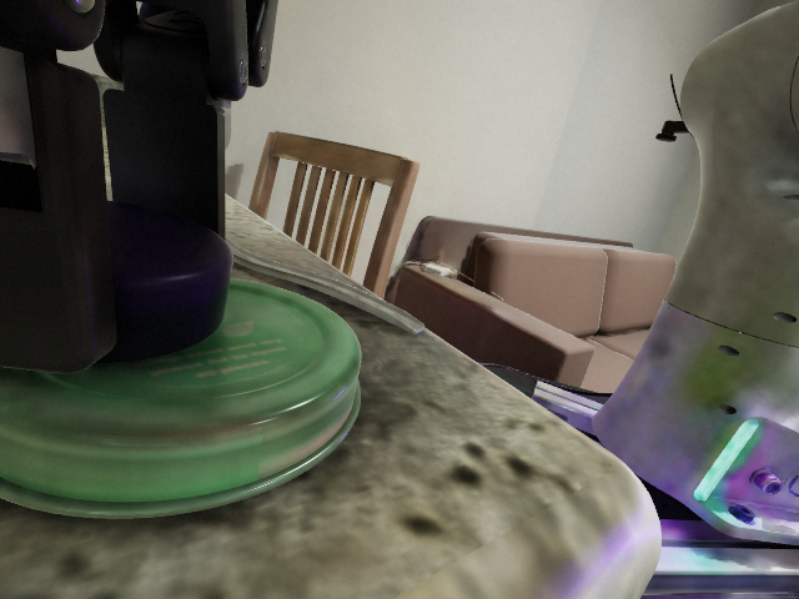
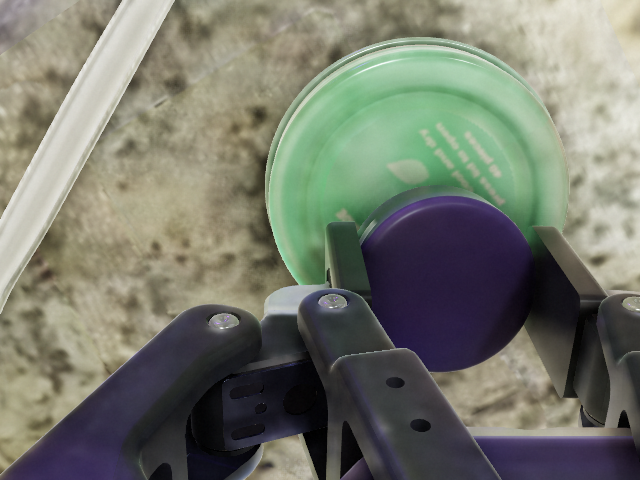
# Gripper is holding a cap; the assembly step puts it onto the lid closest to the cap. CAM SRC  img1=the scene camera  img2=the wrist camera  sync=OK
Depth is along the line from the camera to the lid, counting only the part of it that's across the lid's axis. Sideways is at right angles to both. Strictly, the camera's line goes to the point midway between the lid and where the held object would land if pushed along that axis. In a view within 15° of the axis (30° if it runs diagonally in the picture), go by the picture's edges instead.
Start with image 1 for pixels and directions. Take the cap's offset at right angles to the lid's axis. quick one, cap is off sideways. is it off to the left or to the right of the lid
to the left
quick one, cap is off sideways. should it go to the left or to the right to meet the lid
to the right
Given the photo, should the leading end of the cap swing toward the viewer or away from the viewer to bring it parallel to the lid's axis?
Toward
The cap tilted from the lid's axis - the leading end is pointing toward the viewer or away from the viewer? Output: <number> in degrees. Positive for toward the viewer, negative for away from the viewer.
-5.9
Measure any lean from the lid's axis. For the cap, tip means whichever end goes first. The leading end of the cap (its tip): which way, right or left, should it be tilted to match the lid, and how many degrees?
Right, 3.2°
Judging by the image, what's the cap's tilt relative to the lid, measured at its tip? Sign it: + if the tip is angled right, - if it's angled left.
-3.2°
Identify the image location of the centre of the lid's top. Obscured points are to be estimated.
[196, 325]
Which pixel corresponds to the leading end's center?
[111, 304]
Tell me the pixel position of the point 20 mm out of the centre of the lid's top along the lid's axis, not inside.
[201, 229]
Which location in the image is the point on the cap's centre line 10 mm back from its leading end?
[113, 256]
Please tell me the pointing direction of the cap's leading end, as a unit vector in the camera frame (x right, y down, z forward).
[-0.30, 0.89, 0.36]
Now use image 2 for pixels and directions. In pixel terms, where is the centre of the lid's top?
[419, 205]
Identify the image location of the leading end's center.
[432, 269]
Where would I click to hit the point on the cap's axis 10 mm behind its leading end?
[441, 282]
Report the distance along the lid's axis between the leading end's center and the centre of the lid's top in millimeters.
3 mm
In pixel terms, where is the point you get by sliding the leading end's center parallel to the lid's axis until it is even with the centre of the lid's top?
[430, 263]
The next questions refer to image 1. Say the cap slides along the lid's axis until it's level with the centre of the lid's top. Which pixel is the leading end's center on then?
[111, 320]
